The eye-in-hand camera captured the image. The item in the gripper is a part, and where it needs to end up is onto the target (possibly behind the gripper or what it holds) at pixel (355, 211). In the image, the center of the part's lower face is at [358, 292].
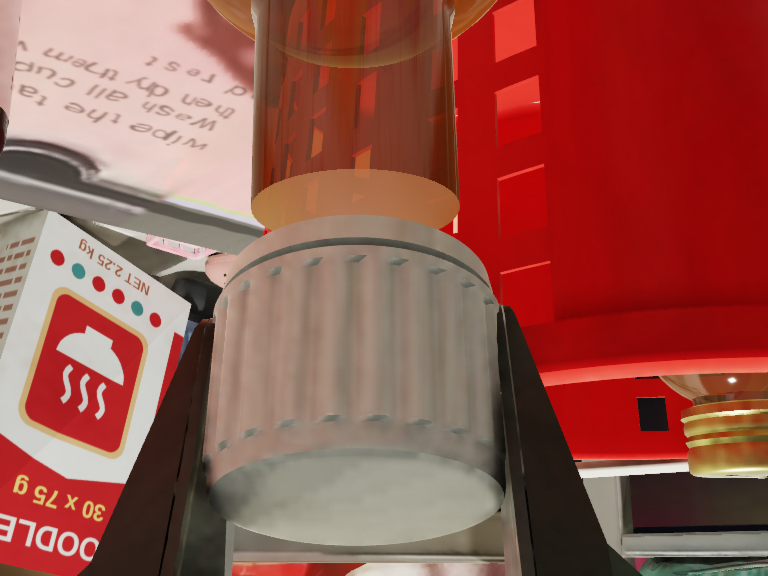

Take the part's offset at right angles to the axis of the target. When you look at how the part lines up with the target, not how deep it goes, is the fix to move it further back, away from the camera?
No
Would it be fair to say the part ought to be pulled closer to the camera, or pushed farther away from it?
pulled
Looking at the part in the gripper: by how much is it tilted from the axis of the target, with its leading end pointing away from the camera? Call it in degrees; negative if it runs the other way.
+17
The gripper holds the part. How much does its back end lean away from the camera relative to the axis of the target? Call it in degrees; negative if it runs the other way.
-17
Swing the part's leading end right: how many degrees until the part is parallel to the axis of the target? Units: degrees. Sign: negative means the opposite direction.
-1
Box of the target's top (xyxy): [252, 169, 458, 244]
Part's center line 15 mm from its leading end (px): [357, 410]
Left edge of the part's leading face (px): [225, 292]
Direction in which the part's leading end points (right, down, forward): [-0.01, -0.84, 0.54]
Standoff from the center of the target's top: 9 mm
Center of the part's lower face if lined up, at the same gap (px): [356, 282]
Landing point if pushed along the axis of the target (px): [357, 223]
